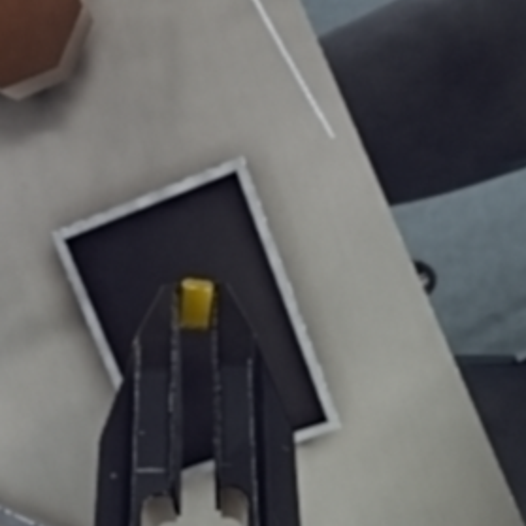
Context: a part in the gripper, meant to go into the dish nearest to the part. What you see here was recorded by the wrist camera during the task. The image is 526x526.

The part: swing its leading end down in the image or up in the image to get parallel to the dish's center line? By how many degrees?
1 deg down
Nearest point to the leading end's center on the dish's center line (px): [198, 360]
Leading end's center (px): [196, 300]
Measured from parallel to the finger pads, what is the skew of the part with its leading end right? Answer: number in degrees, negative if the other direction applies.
0
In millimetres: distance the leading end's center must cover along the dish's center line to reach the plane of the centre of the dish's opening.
Can't tell exactly from nearly end-on: probably 15 to 35 mm. A side view would help.
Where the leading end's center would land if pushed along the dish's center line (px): [195, 281]
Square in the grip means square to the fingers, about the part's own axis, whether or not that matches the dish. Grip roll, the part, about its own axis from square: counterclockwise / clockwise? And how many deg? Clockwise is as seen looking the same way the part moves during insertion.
9 deg clockwise
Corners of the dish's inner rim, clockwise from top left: [61, 238], [237, 168], [330, 422], [161, 479]
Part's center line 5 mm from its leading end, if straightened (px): [196, 304]
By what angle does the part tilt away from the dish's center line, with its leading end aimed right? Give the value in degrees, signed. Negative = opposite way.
1
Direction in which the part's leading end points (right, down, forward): [0.08, -0.19, 0.98]
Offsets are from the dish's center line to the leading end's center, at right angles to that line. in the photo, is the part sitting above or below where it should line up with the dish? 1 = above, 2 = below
1
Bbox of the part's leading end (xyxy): [178, 278, 214, 323]
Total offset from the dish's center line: 16 mm
